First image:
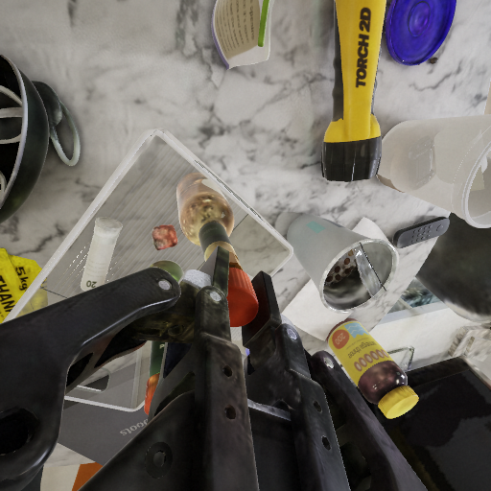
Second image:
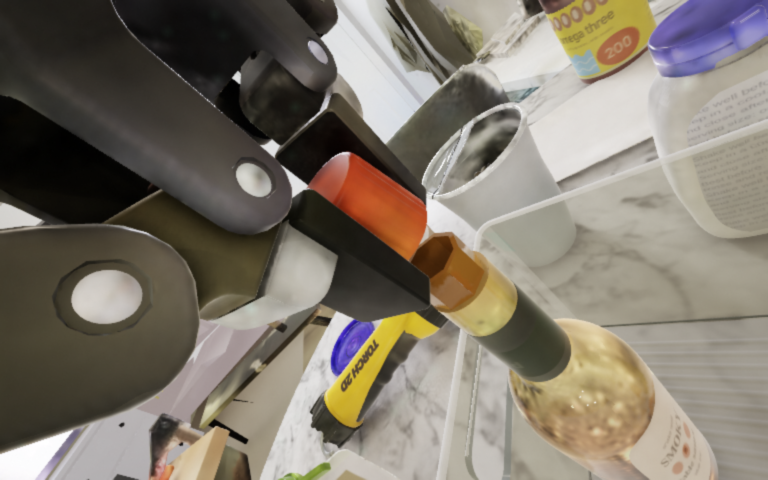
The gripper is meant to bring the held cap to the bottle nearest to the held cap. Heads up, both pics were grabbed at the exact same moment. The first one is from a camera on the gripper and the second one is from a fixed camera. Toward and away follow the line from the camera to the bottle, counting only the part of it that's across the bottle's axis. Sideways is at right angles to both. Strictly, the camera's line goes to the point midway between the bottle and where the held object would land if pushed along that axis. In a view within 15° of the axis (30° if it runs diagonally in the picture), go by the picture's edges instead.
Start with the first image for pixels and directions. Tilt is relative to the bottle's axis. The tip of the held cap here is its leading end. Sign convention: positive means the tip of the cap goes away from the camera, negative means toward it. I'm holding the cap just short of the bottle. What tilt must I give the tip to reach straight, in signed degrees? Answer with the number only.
-6
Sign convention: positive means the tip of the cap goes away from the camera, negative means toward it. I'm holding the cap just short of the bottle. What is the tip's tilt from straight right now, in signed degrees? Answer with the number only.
6
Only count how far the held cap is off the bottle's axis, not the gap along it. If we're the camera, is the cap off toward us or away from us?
toward us
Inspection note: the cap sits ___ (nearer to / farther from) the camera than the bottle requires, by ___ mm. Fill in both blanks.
Nearer to, 2.3 mm
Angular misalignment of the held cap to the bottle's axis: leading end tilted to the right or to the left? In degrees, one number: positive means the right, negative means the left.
+8
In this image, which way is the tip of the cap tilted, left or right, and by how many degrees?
Right, 8 degrees
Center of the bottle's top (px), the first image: [227, 274]
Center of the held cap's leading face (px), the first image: [230, 285]
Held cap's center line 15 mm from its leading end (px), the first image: [232, 303]
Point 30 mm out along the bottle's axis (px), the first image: [240, 309]
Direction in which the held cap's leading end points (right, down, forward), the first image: [-0.12, -0.42, 0.90]
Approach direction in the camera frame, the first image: [-0.27, -0.46, 0.85]
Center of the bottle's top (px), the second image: [429, 258]
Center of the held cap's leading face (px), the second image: [391, 237]
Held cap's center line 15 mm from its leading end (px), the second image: [345, 205]
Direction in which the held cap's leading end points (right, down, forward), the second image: [0.70, 0.48, 0.53]
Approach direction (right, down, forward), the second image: [0.71, 0.58, 0.41]
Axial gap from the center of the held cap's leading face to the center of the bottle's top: 1.32 cm
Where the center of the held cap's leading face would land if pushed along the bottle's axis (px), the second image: [425, 266]
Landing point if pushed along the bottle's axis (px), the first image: [225, 272]
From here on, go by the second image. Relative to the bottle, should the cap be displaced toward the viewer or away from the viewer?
Away from the viewer
